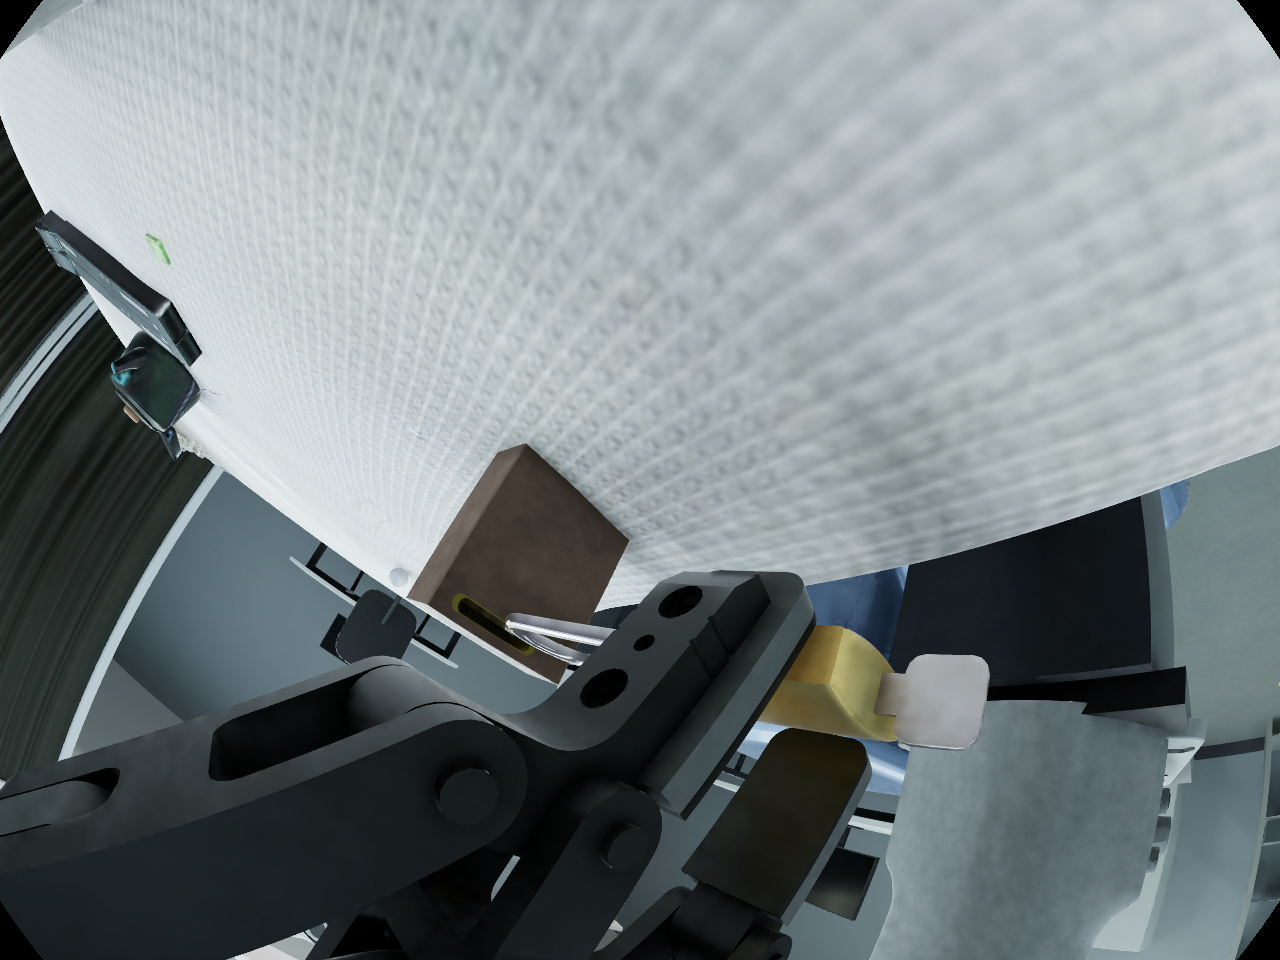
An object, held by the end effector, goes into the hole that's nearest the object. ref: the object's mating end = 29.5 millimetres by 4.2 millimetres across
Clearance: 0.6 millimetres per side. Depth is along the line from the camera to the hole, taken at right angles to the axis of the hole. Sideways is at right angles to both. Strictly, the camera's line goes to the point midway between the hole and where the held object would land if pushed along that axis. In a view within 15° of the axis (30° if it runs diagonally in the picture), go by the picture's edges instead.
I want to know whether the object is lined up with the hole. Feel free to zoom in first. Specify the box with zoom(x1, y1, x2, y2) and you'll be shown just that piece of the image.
zoom(400, 460, 850, 910)
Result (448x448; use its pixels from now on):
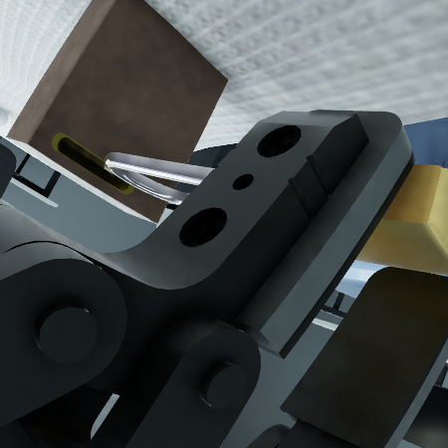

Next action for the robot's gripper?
It's lined up and straight, so guide it straight in.

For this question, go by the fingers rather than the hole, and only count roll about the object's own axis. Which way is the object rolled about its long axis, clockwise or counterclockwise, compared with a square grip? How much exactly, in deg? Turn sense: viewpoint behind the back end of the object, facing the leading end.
Counterclockwise, 21°

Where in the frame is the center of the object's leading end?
(125,174)

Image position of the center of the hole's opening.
(94,165)

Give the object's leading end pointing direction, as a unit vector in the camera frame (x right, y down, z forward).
[-0.69, 0.11, 0.71]

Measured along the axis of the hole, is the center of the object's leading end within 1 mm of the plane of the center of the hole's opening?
No

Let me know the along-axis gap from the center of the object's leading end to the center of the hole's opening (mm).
20.5 mm

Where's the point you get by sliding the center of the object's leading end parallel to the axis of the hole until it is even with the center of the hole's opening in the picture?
(94,166)

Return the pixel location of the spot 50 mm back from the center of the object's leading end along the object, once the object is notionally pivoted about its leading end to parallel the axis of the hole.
(237,202)
